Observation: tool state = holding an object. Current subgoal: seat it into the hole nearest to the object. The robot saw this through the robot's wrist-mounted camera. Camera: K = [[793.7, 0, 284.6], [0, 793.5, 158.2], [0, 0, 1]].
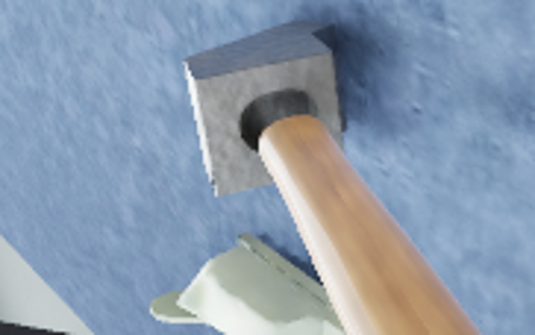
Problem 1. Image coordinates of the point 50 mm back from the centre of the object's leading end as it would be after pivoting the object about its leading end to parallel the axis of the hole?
(328, 193)

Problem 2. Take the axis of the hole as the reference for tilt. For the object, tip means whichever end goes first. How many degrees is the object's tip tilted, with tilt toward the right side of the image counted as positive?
2°

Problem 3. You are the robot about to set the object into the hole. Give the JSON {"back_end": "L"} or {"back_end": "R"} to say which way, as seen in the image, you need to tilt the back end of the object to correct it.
{"back_end": "R"}

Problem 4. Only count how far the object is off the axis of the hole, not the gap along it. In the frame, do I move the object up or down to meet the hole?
up

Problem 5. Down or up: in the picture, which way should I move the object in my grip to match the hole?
up

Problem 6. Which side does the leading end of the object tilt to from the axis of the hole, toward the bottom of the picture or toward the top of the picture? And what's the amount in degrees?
down, 1°

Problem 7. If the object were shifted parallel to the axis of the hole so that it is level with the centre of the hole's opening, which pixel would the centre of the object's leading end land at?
(283, 126)

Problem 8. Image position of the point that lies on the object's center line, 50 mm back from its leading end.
(323, 191)

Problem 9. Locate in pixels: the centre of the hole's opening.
(279, 121)

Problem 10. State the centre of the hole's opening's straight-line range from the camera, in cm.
31.2 cm

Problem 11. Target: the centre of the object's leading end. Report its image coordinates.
(293, 140)

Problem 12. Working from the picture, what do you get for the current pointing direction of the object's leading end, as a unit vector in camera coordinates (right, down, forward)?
[-0.18, -0.34, 0.92]
